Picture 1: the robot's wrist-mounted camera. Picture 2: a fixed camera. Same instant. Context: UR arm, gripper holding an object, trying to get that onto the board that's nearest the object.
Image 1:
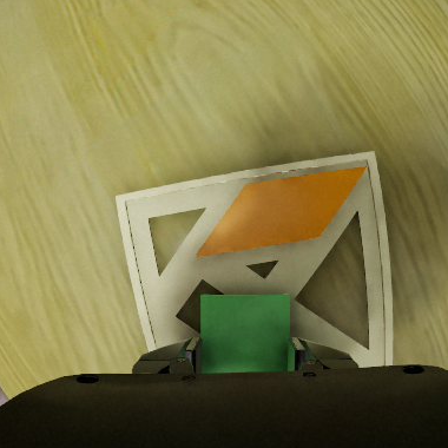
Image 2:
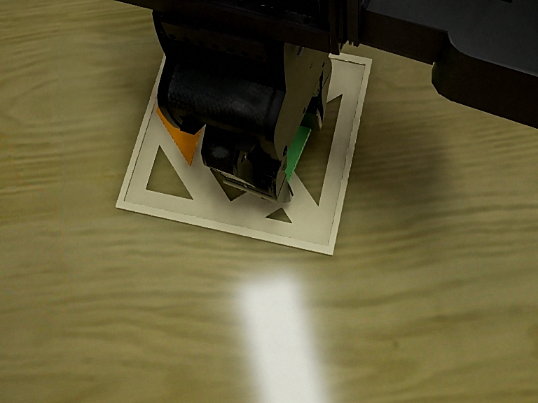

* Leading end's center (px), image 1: (245, 337)
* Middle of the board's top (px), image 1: (267, 303)
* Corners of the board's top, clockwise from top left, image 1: (125, 201), (366, 159), (383, 380), (175, 413)
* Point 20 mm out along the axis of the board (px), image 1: (269, 317)
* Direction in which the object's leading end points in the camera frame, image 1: [0.06, 0.14, 0.99]
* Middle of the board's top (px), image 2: (248, 131)
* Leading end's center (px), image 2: (265, 150)
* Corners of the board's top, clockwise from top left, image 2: (178, 28), (365, 65), (327, 246), (123, 201)
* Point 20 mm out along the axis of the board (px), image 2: (247, 117)
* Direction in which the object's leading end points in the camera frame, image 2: [0.18, 0.38, 0.91]
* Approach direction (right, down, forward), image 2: [0.00, 0.31, 0.95]
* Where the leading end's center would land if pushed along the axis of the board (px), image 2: (265, 154)
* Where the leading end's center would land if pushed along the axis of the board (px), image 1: (245, 332)

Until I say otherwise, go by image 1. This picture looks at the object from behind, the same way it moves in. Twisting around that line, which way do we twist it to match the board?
Counterclockwise.

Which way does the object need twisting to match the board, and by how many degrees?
Counterclockwise, 9°

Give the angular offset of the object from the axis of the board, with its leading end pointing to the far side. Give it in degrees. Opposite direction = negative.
11

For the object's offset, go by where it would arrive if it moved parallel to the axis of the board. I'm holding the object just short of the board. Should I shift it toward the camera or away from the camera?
I should shift it toward the camera.

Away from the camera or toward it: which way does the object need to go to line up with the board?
toward

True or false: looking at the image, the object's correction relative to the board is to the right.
True

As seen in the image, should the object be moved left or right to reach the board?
Right

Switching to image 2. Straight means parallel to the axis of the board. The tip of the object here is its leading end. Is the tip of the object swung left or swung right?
It's swung right.

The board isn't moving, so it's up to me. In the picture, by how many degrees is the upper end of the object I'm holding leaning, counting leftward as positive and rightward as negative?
10°
